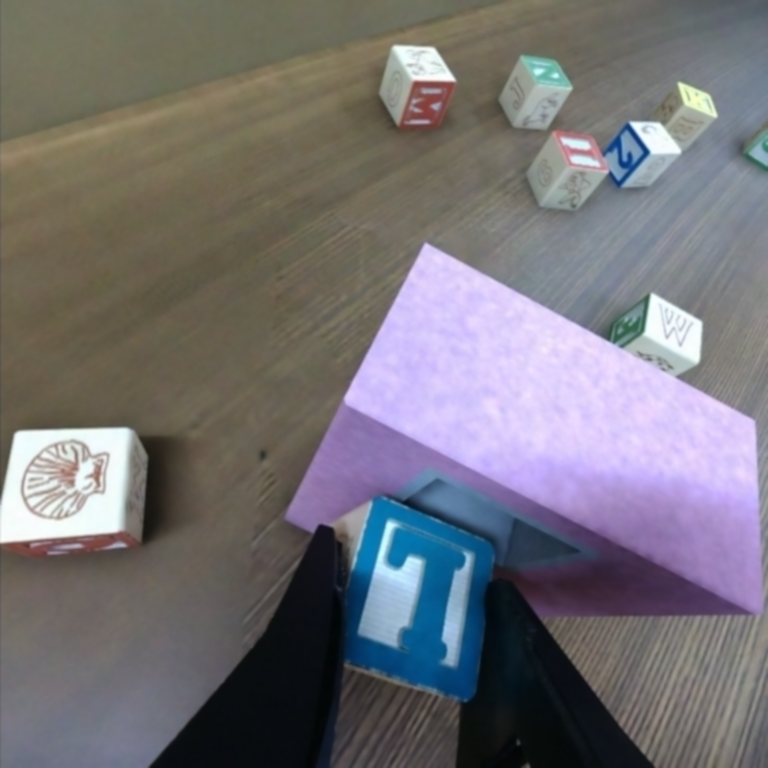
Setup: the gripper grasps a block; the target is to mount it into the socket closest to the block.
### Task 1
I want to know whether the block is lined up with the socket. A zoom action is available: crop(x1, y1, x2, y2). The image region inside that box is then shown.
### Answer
crop(190, 260, 650, 720)
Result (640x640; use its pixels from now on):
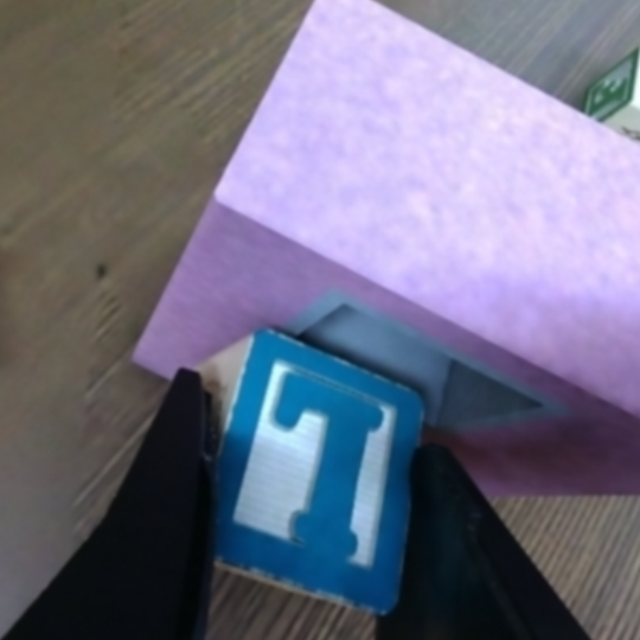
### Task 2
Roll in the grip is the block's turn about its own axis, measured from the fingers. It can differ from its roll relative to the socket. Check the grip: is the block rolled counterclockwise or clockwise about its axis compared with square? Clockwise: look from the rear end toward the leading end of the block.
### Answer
Clockwise
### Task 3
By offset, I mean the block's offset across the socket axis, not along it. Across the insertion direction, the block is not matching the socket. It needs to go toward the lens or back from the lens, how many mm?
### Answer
Toward the lens, 11 mm.
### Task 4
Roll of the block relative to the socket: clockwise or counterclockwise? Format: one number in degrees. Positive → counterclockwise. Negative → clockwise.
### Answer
-7
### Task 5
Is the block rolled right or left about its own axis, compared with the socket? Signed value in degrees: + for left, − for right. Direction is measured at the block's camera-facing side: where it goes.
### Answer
-7
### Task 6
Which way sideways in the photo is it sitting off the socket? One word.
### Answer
left
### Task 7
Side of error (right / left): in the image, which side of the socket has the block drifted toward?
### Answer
Left
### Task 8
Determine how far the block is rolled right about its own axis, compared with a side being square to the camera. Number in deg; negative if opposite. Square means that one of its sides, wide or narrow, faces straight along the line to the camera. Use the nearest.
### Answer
22
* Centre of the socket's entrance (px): (395, 373)
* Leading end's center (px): (301, 375)
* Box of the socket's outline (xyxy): [277, 302, 546, 427]
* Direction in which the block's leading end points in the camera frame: [0.26, -0.81, 0.53]
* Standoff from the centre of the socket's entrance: 2 mm
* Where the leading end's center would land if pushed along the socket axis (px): (306, 361)
